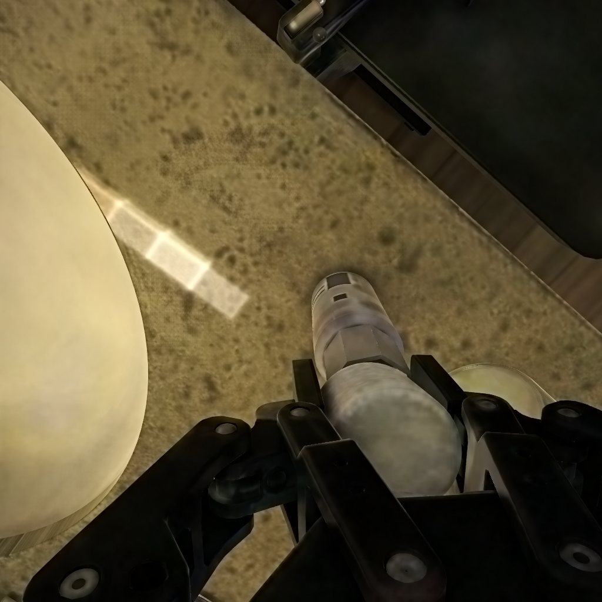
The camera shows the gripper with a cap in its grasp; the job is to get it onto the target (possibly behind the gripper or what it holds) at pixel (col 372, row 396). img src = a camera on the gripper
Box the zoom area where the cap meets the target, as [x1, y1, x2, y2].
[220, 280, 490, 550]
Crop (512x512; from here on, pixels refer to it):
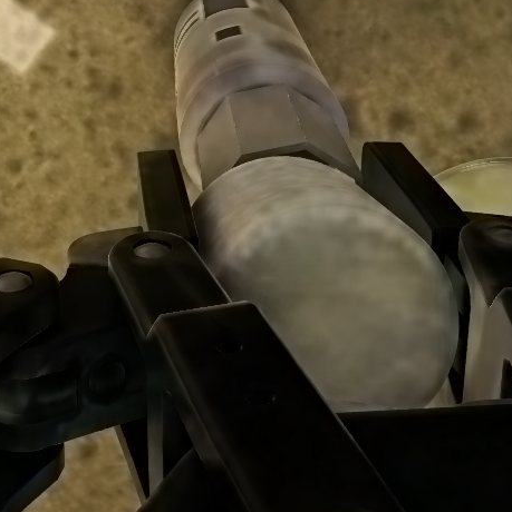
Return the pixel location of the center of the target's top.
(288, 220)
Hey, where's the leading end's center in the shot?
(279, 253)
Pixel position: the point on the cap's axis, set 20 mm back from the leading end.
(304, 290)
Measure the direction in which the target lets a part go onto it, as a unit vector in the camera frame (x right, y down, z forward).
[0.00, -0.27, 0.96]
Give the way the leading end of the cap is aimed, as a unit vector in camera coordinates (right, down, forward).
[-0.05, -0.05, 1.00]
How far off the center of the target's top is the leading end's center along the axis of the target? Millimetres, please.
6.0 mm
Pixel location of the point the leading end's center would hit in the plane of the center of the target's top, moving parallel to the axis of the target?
(275, 236)
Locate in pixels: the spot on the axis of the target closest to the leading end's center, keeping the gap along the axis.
(293, 236)
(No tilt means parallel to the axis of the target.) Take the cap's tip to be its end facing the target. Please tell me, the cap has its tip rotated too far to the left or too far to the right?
Too far to the left.
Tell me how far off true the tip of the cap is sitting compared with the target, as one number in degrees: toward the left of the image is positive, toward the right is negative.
7°
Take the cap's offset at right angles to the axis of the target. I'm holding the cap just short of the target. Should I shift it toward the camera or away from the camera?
I should shift it toward the camera.
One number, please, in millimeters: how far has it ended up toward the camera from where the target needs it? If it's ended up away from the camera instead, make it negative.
-2.4 mm
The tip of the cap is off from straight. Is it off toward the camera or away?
away
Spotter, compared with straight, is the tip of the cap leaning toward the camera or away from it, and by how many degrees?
Away from the camera, 11°
